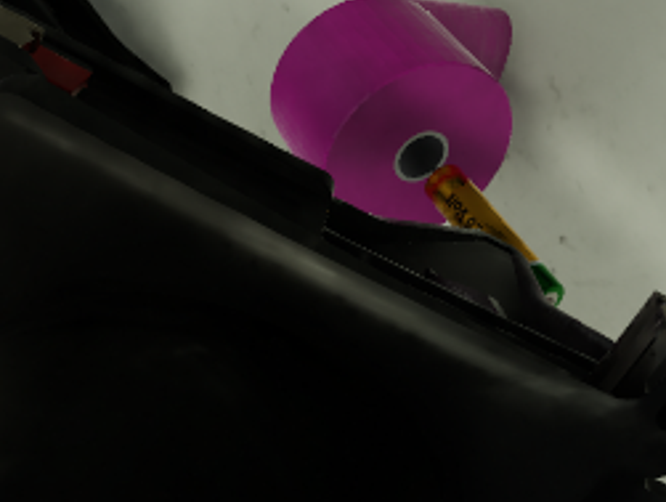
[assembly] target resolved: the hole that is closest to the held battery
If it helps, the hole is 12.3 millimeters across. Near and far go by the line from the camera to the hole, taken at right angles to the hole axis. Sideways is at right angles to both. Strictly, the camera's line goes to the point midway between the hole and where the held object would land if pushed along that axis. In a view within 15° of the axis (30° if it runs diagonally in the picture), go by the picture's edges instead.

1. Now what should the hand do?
Swing the held battery's tail end 4° towards the camera, pivoting on its leading end. Then guide it straight in.
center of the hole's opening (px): (421, 156)
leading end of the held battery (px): (442, 180)
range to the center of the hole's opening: 23.0 cm
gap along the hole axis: 10.2 mm
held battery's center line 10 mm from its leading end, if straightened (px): (462, 205)
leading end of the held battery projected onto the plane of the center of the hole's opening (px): (422, 155)
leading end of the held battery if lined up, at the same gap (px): (441, 181)
